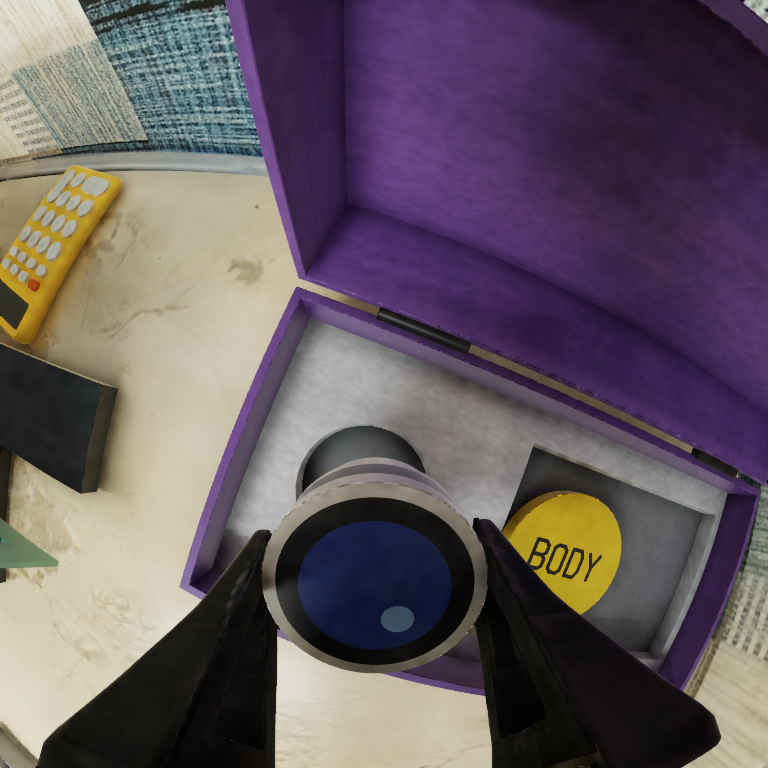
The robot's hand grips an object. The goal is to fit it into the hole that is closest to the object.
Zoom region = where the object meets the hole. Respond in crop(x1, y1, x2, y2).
crop(210, 320, 550, 660)
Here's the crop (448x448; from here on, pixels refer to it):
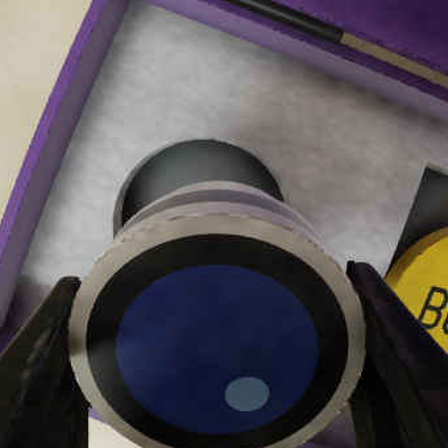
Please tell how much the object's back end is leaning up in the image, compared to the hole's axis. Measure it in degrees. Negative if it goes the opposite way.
-7
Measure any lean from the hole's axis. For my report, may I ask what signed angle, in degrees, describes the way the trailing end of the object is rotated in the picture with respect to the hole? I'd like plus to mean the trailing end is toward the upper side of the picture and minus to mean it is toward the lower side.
-7°
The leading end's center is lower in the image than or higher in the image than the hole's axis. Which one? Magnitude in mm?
Lower, 8.0 mm
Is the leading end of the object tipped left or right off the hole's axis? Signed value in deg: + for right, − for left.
1
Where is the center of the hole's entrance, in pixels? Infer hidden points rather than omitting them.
(202,227)
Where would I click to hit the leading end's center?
(218,271)
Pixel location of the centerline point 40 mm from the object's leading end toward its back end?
(217,341)
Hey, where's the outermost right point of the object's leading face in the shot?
(311,269)
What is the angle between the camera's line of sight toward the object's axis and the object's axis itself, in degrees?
20 degrees
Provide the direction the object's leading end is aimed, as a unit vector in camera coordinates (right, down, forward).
[-0.01, 0.02, 1.00]
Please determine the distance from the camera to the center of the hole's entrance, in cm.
16.2 cm
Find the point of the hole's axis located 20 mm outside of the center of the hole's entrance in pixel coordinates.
(200,237)
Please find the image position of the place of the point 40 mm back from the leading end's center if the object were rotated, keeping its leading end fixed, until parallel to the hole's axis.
(219,316)
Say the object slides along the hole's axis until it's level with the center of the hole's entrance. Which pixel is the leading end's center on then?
(217,252)
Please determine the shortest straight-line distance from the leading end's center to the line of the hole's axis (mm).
9.4 mm
